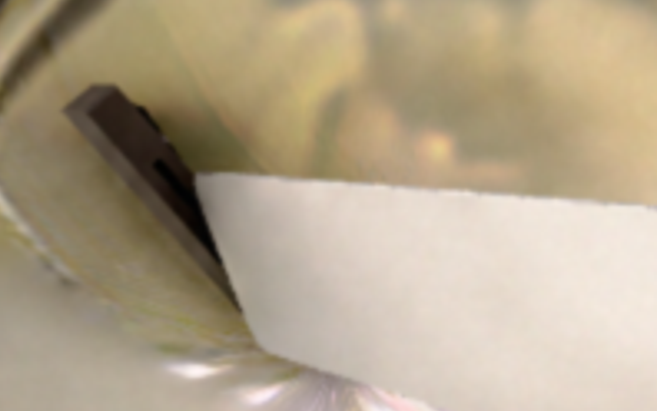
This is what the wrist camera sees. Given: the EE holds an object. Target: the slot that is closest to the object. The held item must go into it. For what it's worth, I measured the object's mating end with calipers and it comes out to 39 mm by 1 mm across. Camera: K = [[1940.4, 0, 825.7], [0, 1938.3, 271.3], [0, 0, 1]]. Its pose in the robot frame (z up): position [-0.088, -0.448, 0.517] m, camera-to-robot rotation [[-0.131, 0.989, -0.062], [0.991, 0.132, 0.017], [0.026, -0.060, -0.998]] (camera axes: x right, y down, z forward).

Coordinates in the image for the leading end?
[224, 260]
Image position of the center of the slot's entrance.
[220, 235]
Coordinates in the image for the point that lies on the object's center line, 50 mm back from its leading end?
[305, 278]
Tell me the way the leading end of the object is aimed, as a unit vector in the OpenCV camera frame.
[-0.55, -0.07, 0.83]
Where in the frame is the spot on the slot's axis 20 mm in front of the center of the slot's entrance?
[256, 241]
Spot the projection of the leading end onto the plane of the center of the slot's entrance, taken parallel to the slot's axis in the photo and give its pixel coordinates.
[213, 258]
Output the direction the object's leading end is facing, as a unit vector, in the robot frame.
[-0.05, -0.54, -0.84]
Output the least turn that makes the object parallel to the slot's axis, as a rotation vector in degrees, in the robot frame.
[-4, 0, 0]
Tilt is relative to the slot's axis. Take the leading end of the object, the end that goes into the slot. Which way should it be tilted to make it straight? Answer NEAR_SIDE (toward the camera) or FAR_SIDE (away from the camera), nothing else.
NEAR_SIDE
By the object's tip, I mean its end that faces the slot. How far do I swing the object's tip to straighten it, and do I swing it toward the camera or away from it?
3.9°, toward the camera
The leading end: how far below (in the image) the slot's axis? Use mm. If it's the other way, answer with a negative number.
+4.9
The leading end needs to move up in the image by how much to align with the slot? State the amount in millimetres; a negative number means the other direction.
+4.9
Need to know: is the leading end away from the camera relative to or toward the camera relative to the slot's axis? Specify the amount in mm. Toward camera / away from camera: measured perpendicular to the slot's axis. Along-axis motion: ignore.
Toward, 0.6 mm
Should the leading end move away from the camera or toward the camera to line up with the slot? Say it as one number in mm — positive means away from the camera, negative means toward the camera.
+0.6
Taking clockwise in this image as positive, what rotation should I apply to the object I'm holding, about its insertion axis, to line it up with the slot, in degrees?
-20.1°
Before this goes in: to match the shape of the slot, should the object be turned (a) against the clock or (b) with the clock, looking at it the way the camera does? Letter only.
a
